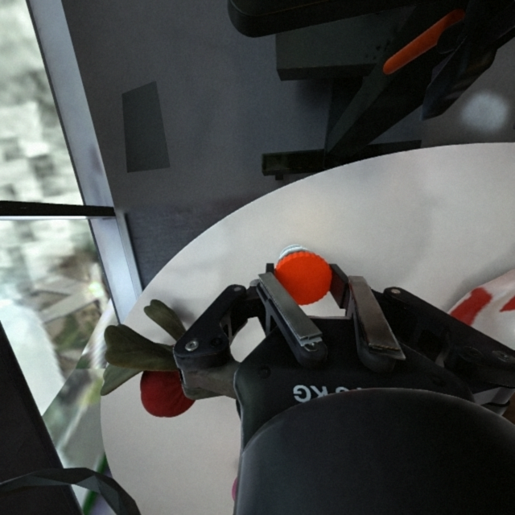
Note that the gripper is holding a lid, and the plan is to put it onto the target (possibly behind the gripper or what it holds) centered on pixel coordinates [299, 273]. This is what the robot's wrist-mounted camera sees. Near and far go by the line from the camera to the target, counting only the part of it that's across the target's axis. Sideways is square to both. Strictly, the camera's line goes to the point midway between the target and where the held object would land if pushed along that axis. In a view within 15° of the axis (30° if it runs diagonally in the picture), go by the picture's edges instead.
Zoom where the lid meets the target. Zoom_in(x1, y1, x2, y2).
zoom_in(250, 230, 350, 330)
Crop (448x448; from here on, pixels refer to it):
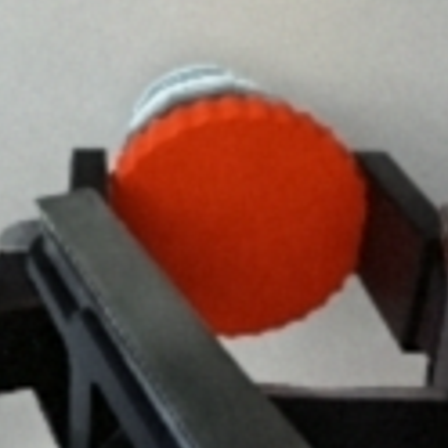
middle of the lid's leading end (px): (228, 213)
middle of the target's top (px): (221, 193)
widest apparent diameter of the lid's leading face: 264 px
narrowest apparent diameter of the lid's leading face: 221 px
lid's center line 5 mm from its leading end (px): (232, 226)
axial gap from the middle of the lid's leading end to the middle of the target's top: 6.7 mm
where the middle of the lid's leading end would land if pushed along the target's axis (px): (224, 202)

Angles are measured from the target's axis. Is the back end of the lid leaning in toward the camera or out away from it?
away

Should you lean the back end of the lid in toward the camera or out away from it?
toward

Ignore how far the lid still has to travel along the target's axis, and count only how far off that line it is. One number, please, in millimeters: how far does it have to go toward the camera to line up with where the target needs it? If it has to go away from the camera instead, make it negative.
+2.1 mm
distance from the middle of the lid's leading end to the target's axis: 2.1 mm
